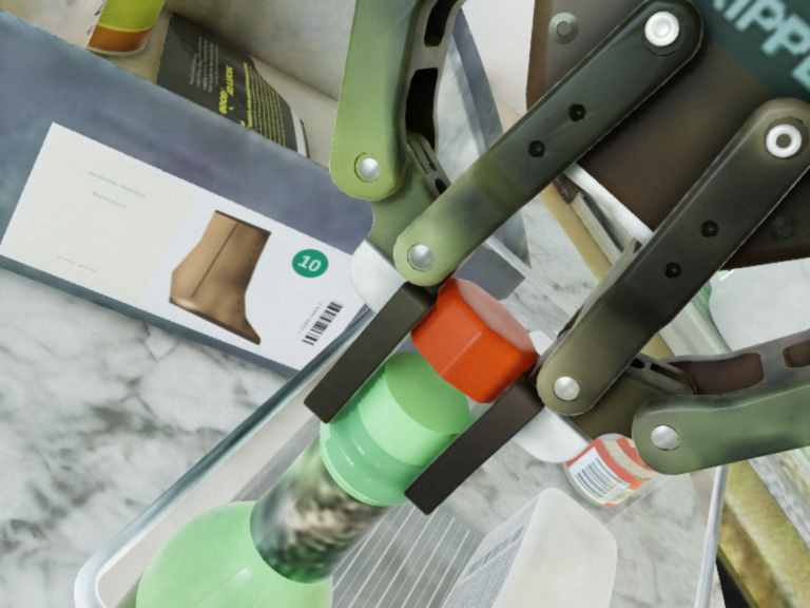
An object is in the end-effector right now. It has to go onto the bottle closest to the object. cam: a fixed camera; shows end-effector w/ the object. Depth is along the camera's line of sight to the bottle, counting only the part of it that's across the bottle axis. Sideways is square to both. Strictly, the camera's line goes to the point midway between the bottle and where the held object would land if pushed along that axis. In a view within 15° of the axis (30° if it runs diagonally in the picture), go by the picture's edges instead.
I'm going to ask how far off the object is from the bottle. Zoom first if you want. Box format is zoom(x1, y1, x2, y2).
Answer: zoom(350, 270, 550, 470)
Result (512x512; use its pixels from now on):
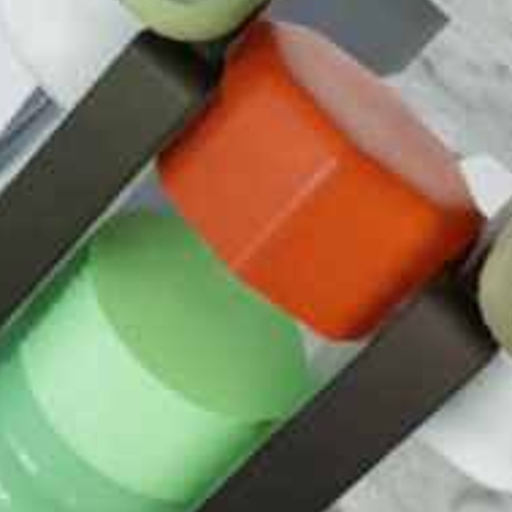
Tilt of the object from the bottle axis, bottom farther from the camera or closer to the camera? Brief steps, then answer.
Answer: If it were straight, the object would be seen about 57° from end-on
It's seen about 72° from end-on
Its top leans 72 - 57 = 15° farther from the camera, so its bottom points closer to the camera
Answer: closer
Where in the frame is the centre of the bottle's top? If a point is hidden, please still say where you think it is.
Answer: (200, 310)
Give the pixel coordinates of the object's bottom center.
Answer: (264, 235)
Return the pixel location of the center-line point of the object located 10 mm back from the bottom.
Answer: (346, 146)
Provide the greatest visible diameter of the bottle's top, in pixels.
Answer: 265
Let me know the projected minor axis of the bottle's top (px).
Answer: 155
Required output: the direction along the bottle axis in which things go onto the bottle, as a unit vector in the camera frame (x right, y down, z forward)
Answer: [-0.54, 0.65, 0.53]
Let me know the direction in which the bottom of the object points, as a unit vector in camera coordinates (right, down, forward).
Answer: [-0.63, 0.72, 0.30]
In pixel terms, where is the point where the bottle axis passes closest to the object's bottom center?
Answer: (267, 239)
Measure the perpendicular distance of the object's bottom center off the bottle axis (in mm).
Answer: 0.4
